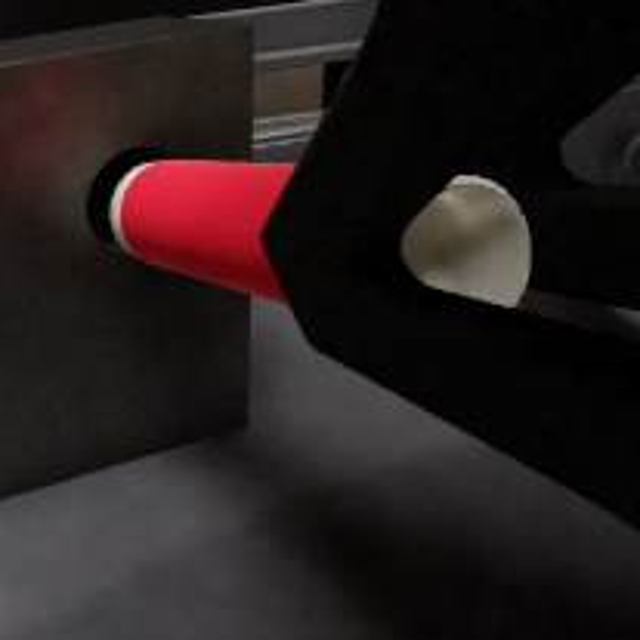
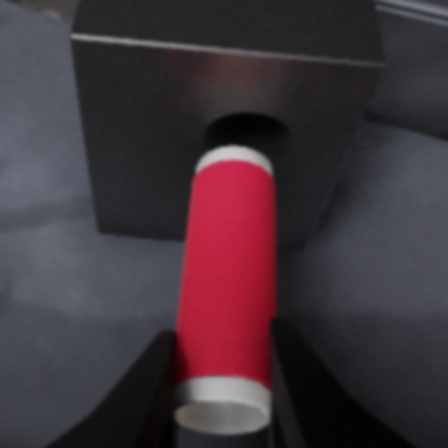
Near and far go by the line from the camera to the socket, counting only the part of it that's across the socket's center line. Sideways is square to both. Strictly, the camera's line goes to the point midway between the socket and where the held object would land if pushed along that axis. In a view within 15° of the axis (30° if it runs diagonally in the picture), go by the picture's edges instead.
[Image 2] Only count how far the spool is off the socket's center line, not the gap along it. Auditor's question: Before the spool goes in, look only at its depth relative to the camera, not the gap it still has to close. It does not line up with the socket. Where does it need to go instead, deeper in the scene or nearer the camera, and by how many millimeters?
Deeper in the scene, 1.7 mm

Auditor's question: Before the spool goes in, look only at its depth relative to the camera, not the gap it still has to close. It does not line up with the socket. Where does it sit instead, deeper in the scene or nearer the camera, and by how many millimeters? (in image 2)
Nearer the camera, 1.7 mm

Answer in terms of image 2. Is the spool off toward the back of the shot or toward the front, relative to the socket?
Toward the front

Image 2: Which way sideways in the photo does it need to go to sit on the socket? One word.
right

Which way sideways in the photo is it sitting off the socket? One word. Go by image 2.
left

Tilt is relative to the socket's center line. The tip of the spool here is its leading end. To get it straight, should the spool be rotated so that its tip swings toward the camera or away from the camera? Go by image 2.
Toward the camera

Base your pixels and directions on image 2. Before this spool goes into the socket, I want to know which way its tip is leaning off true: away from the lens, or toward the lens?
Away from the lens

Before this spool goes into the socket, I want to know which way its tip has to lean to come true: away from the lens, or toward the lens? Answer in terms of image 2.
Toward the lens
